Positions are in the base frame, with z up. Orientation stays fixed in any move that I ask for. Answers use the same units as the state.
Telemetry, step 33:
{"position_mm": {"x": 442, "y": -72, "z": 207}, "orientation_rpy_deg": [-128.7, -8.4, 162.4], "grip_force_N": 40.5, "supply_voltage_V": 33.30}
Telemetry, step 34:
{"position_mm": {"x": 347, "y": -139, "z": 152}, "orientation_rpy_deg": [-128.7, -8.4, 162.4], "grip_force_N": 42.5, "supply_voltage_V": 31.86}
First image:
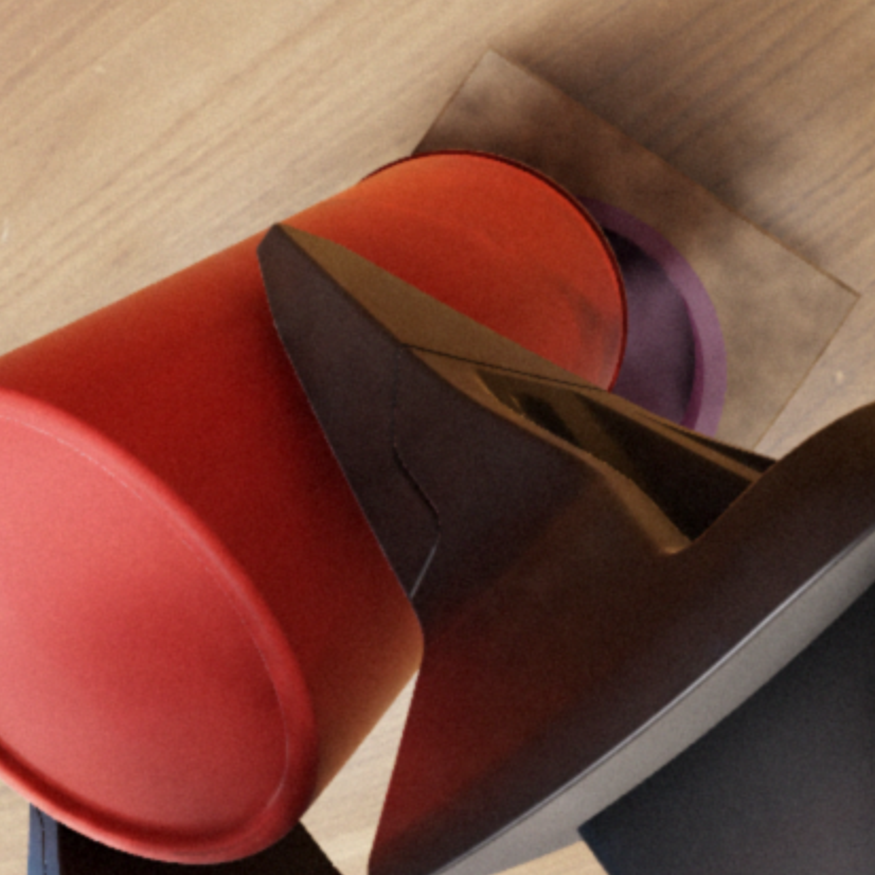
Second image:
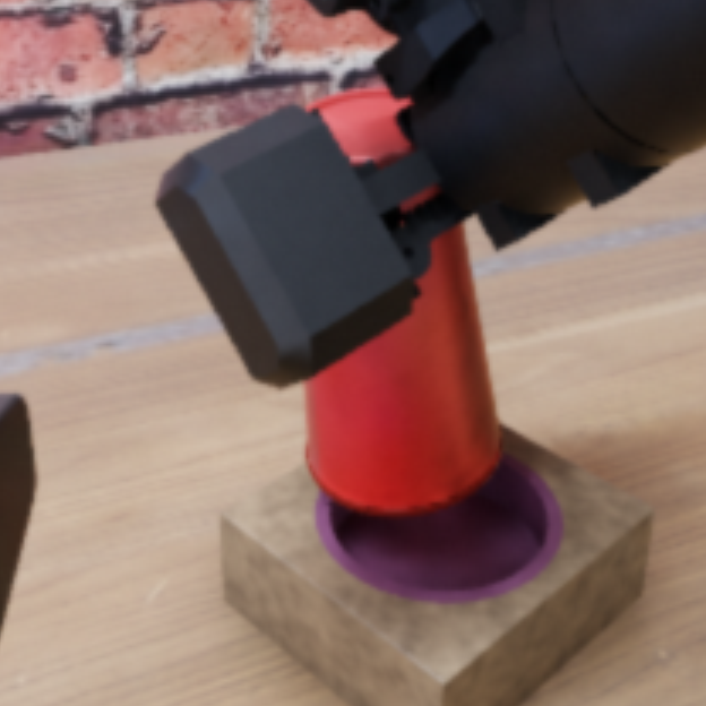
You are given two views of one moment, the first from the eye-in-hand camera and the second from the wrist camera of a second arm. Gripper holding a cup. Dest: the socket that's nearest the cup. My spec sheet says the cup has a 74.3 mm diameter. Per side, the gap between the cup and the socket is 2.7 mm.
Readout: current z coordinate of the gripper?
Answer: 152

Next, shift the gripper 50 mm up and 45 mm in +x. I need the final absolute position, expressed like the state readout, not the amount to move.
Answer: {"x": 392, "y": -139, "z": 202}

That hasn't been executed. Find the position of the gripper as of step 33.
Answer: {"x": 442, "y": -72, "z": 207}
